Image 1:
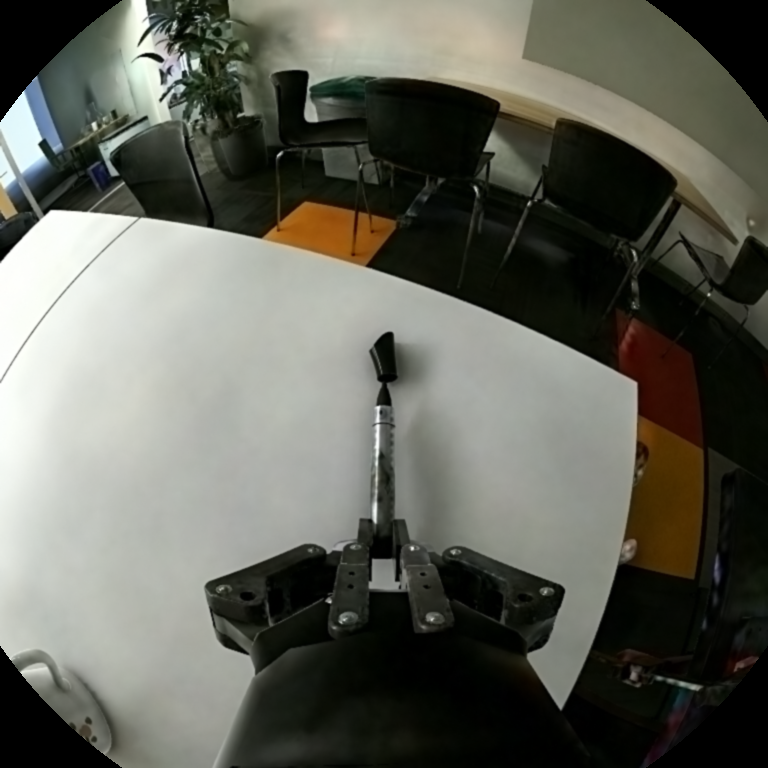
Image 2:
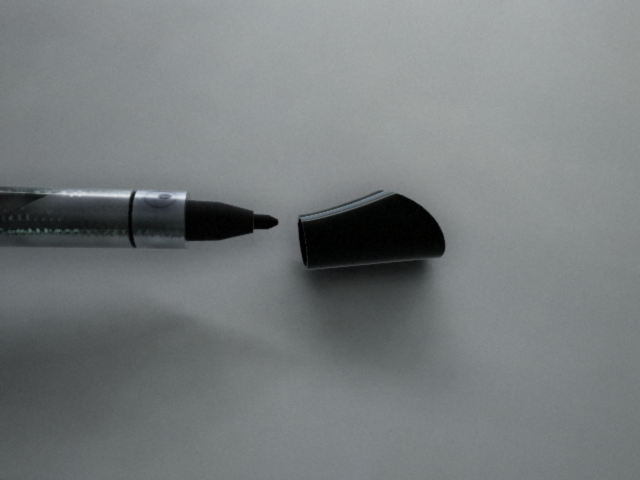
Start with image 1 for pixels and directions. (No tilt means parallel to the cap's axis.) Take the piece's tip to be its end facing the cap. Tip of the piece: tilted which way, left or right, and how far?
7° to the right
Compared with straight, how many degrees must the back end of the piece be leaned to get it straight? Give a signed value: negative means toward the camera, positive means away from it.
+5°
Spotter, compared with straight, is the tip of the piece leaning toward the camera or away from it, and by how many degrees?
Away from the camera, 5°
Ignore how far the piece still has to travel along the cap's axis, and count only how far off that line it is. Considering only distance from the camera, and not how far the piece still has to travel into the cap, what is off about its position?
It is too close to the camera
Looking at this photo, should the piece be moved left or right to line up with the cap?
It should be moved right.
